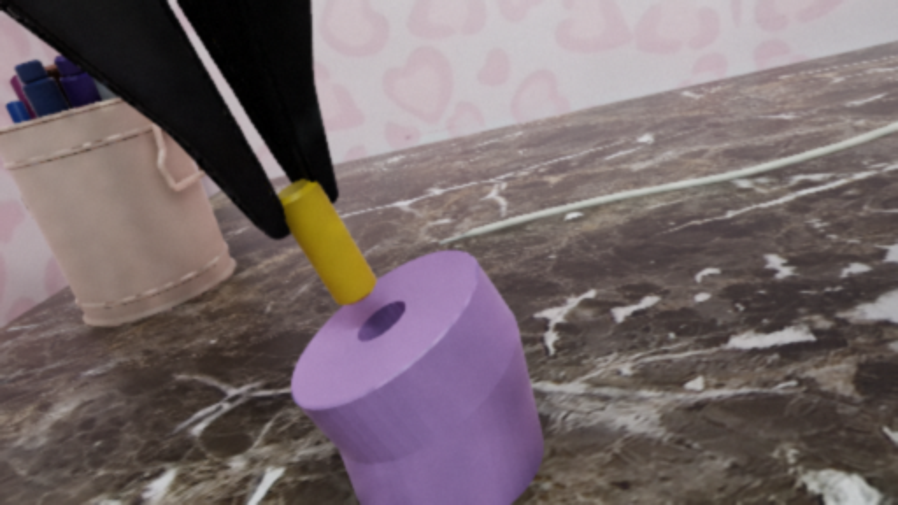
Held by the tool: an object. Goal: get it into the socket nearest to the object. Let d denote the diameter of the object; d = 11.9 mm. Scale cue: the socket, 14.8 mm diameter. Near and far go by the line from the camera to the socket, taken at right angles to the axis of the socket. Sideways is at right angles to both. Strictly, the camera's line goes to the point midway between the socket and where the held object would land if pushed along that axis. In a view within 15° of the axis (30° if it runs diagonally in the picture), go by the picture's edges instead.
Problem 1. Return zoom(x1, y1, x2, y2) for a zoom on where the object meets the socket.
zoom(240, 170, 500, 430)
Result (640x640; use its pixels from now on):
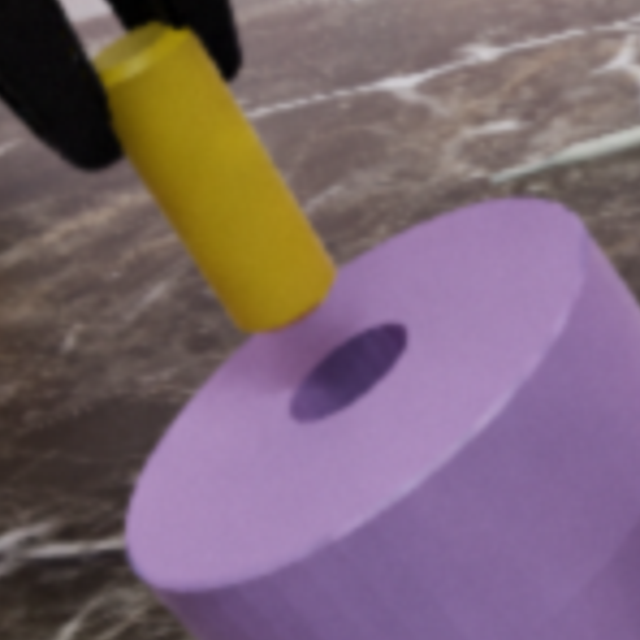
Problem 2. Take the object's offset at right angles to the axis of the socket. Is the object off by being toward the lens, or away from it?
Away from the lens, 4.2 mm.
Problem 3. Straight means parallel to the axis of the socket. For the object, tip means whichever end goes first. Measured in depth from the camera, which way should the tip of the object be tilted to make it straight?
Toward the camera
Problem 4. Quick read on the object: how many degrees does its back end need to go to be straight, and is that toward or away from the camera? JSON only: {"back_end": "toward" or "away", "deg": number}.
{"back_end": "away", "deg": 5}
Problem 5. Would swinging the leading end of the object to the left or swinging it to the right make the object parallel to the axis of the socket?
Right
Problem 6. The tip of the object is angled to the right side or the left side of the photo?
It is angled to the left side.
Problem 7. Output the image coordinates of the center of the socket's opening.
(348, 371)
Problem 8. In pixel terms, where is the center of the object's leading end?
(291, 304)
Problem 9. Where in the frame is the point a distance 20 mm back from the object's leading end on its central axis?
(193, 147)
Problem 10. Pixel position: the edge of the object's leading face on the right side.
(339, 272)
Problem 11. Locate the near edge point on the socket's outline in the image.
(366, 393)
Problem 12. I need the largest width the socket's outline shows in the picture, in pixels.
144
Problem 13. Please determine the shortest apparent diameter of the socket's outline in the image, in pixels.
54
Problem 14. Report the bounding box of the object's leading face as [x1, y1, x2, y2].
[241, 268, 341, 341]
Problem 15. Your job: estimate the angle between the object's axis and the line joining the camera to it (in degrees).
66
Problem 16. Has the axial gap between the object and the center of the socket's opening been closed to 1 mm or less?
No
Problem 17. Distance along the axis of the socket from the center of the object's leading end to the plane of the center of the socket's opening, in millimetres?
8.2 mm
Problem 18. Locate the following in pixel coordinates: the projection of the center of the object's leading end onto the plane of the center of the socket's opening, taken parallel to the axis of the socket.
(336, 361)
